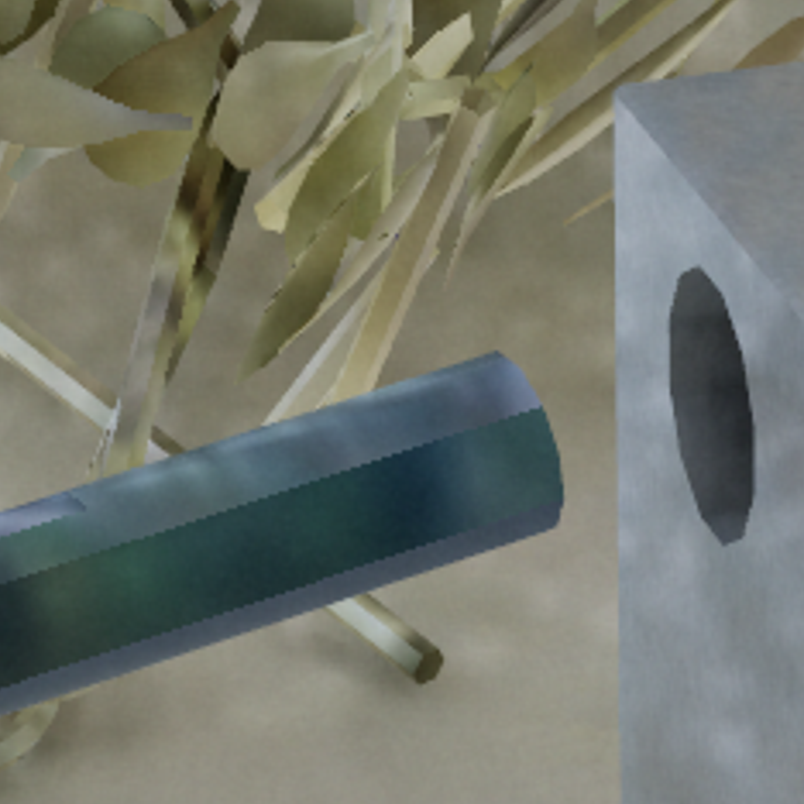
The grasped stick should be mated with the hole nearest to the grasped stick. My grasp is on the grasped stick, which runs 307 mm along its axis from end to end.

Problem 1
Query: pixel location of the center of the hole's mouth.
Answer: (711, 406)
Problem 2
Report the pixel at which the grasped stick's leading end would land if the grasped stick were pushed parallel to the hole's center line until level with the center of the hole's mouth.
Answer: (687, 418)
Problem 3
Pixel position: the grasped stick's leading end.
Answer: (518, 442)
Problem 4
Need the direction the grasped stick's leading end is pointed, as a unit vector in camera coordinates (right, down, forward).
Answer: [0.87, -0.31, 0.38]
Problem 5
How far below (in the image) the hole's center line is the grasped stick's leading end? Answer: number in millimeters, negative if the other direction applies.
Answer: 1
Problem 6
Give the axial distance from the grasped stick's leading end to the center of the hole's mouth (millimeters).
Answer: 10
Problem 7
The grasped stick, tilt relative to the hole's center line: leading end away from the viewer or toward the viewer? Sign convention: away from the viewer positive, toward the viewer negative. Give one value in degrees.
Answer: 7
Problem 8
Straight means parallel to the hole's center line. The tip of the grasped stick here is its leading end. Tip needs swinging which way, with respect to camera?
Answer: Toward the camera.
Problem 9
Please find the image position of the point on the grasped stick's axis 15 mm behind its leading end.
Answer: (269, 524)
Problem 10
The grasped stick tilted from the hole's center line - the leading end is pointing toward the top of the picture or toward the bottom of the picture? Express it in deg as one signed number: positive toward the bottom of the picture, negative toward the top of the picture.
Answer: -10
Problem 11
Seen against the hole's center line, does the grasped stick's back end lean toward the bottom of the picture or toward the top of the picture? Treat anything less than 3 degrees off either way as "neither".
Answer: Down
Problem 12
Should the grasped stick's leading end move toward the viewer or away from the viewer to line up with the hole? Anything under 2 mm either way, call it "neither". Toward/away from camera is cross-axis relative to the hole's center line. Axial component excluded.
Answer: Toward
